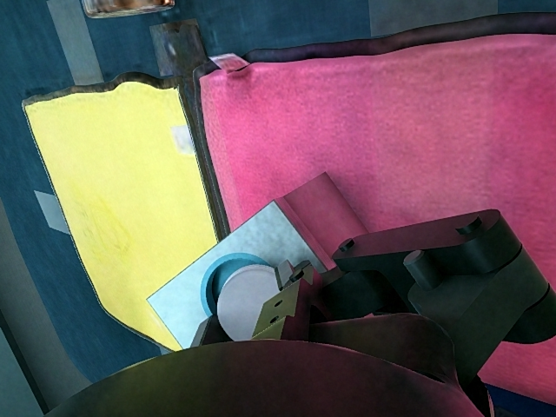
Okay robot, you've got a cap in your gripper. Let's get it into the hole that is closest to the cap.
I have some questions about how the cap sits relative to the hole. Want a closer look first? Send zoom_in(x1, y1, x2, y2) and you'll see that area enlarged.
zoom_in(170, 160, 370, 360)
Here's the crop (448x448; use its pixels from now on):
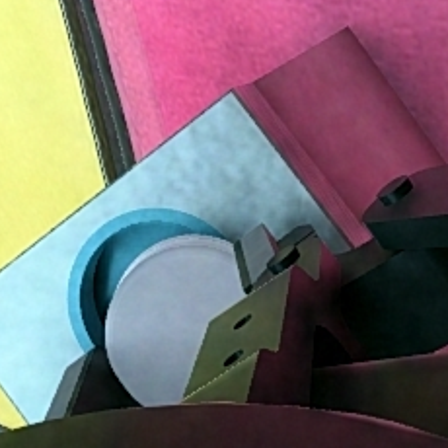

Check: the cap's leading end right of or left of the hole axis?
Right

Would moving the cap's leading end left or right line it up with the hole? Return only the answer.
Left

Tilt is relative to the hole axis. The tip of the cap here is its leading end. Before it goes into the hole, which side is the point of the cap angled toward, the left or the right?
It's angled toward the left.

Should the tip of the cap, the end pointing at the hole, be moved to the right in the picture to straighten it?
Yes

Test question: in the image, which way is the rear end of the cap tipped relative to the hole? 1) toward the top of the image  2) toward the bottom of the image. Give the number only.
1

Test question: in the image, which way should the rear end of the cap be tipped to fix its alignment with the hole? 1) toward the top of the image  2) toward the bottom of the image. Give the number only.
2

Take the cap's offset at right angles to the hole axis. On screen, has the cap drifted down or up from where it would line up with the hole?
Down

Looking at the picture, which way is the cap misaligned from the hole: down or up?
Down
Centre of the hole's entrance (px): [158, 302]
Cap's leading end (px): [194, 316]
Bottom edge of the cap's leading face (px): [194, 398]
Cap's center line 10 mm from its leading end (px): [193, 328]
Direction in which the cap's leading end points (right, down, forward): [-0.03, 0.00, 1.00]
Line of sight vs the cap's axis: 12 degrees
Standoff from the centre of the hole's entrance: 5.8 mm
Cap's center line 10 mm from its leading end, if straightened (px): [183, 331]
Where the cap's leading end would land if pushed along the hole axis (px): [200, 308]
